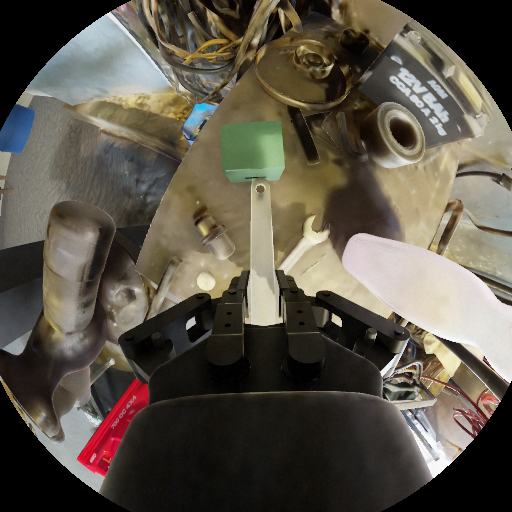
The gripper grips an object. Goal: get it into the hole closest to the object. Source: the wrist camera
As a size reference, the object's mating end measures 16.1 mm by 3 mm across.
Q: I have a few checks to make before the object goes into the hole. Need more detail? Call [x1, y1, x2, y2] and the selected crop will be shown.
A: [210, 140, 310, 240]
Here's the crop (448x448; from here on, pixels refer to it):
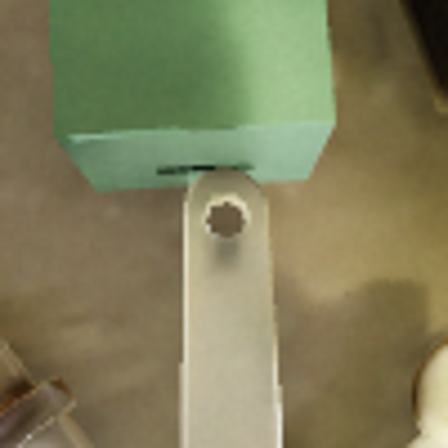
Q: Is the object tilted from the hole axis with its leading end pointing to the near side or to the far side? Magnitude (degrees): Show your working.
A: If it were straight, the object would be seen about 78° from end-on
It's seen about 70° from end-on
Its tail end leans 78 - 70 = 8° to the near side, so its leading end points to the far side
Answer: 8° to the far side
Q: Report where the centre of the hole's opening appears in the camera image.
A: (205, 168)
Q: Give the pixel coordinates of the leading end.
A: (224, 168)
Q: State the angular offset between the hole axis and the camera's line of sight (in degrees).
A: 78
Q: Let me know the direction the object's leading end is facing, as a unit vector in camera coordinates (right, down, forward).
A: [-0.02, -1.00, -0.05]
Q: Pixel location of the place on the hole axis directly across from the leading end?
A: (205, 174)
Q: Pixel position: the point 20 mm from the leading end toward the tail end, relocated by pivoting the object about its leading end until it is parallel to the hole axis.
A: (230, 275)
